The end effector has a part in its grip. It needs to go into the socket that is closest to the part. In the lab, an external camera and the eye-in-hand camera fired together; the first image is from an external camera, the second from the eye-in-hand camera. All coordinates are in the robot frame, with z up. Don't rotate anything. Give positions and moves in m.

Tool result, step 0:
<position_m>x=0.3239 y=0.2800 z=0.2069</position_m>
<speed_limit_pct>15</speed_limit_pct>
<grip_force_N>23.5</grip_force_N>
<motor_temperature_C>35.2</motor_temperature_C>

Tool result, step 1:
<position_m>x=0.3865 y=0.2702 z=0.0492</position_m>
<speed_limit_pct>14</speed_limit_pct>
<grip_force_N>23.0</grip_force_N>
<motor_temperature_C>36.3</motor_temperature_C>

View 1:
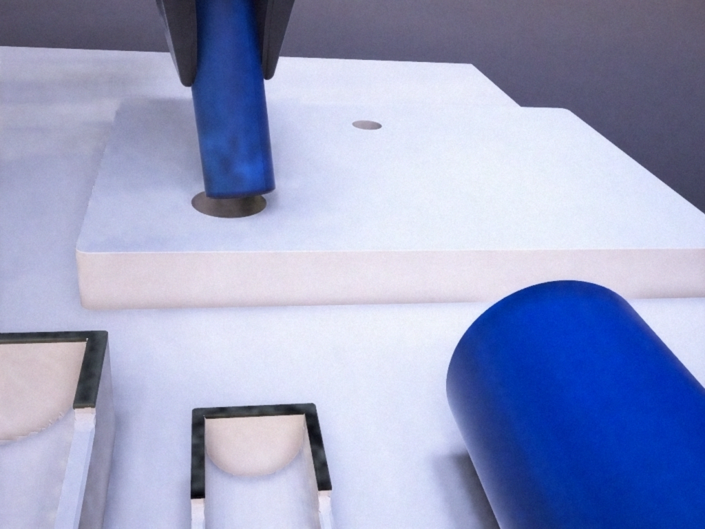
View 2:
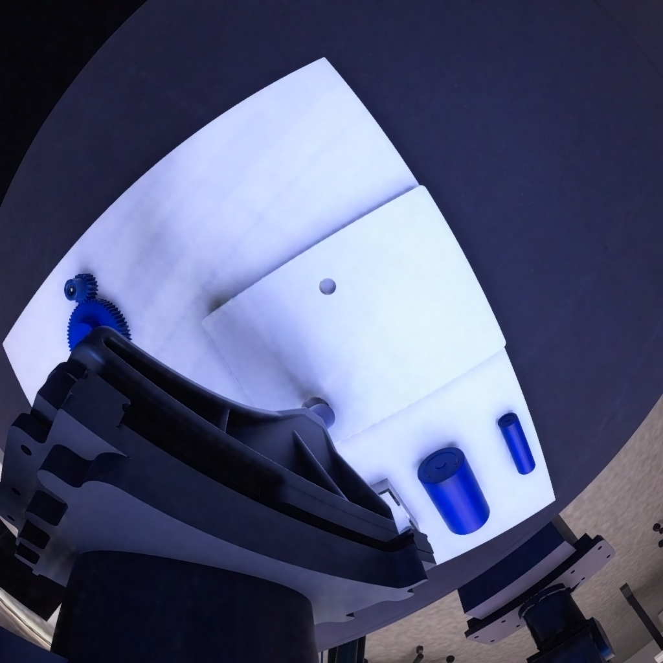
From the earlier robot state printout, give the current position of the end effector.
x=0.3865 y=0.2702 z=0.0492

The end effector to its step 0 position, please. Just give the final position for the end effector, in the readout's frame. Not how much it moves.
x=0.3239 y=0.2800 z=0.2069
